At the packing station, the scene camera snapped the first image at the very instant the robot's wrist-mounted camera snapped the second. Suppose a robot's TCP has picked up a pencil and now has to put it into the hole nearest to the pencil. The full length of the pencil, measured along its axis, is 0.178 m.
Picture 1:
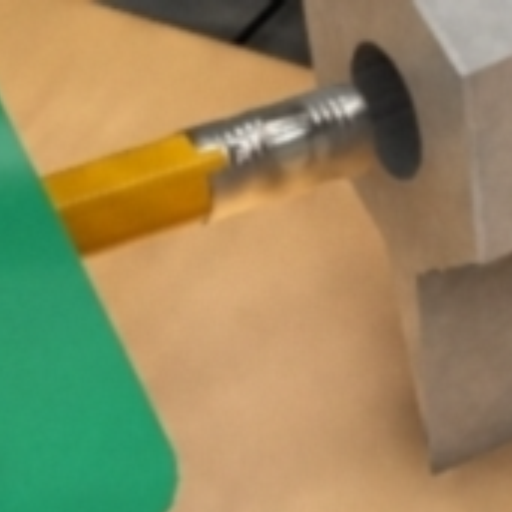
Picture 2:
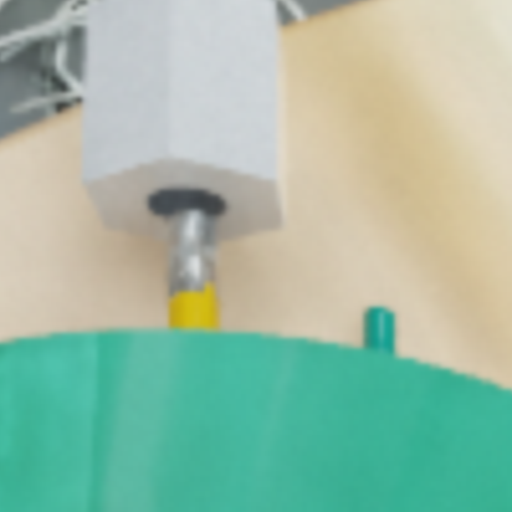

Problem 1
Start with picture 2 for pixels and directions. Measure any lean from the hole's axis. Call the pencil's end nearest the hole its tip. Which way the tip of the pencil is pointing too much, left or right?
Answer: It points too much to the left.
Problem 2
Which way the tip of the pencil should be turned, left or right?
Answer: It should be turned to the right.
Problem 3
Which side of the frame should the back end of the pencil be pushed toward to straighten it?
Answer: Left
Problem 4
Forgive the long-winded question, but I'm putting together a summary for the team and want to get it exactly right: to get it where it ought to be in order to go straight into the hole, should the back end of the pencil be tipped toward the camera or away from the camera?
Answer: Away
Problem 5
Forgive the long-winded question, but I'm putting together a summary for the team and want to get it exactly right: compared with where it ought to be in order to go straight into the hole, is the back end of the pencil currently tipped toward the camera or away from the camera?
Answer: Toward
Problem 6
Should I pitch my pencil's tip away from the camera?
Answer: No.
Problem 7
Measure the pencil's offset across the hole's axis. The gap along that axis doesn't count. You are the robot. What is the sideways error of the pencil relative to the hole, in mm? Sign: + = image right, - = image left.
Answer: +0.7 mm
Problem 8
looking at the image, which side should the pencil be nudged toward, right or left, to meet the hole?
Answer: left
